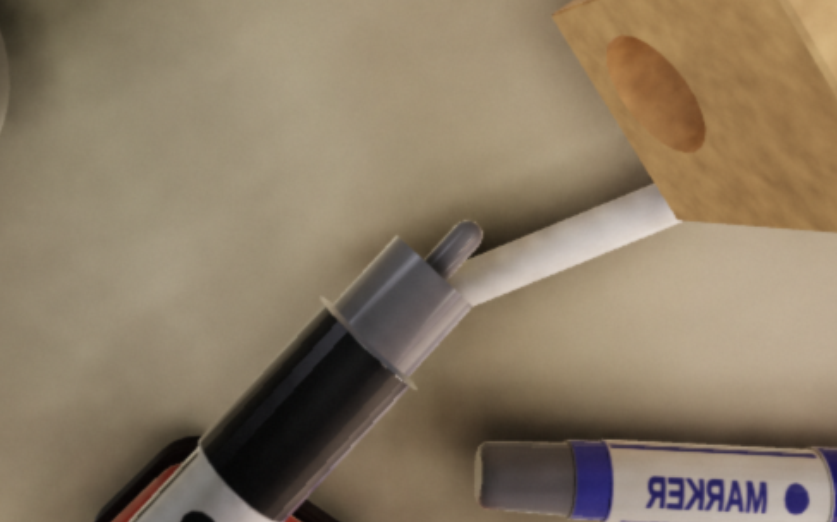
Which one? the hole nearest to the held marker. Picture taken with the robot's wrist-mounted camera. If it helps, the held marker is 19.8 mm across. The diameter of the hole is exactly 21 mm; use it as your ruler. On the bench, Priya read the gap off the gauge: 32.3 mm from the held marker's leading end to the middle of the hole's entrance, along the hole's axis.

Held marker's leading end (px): (477, 224)
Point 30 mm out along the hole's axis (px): (498, 206)
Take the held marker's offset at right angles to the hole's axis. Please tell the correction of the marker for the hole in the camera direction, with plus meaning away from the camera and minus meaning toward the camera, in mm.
-6.7 mm
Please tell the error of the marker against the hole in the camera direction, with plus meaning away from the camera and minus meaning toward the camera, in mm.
+6.7 mm
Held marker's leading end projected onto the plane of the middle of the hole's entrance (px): (639, 107)
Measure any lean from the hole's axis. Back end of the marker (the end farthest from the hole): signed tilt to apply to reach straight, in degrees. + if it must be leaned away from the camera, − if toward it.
-10°
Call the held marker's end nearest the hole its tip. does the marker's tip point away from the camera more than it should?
no
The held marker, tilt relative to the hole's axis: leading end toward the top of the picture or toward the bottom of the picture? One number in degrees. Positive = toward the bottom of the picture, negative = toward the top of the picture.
-11
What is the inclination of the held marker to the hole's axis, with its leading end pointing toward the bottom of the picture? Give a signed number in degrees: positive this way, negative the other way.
-11
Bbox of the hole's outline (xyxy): [606, 35, 705, 152]
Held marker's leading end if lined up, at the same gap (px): (486, 215)
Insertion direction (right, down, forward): [0.81, -0.54, 0.23]
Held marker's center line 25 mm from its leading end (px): (363, 347)
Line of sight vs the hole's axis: 64°
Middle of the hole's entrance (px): (653, 94)
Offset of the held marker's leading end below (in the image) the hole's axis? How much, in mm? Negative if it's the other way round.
0.3
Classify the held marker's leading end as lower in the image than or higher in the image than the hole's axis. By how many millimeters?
0.3 mm lower
